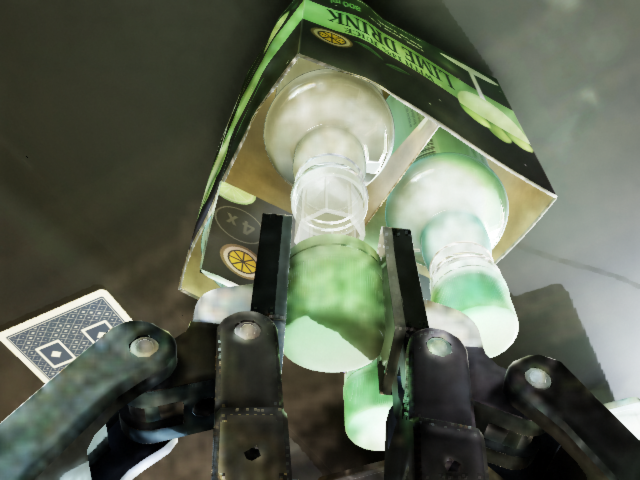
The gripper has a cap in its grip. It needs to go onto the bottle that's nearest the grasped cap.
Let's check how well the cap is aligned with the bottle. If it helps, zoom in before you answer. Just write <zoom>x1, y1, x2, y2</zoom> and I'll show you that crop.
<zoom>190, 120, 460, 390</zoom>
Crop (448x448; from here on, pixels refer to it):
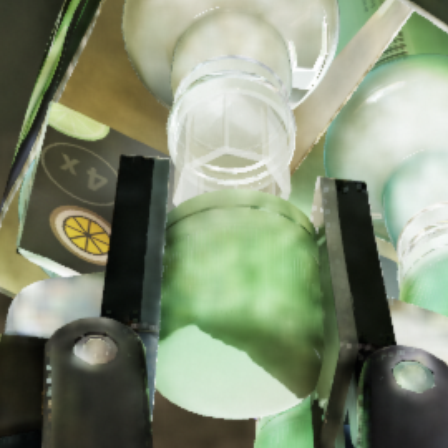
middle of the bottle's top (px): (231, 196)
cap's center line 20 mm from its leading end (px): (235, 354)
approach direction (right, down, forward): [0.01, -0.57, 0.82]
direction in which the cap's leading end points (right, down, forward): [0.02, -0.71, 0.71]
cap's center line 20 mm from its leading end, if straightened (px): (237, 335)
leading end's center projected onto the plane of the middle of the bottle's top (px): (235, 152)
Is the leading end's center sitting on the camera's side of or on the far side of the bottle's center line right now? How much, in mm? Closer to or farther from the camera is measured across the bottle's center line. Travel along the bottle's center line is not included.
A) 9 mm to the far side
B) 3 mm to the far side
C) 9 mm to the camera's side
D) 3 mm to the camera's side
C
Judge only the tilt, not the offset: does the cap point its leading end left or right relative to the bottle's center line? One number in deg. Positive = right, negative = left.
+0.6
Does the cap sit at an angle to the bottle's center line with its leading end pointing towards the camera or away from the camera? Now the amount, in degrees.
towards, 10.4°
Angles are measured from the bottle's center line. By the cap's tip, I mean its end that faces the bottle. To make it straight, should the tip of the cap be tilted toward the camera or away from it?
The tip should be tilted 10.4° away from the camera.
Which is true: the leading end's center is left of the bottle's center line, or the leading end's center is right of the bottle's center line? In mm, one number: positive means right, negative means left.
+1
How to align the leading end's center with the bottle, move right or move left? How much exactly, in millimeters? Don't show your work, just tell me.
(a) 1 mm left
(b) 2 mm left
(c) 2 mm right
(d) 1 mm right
a
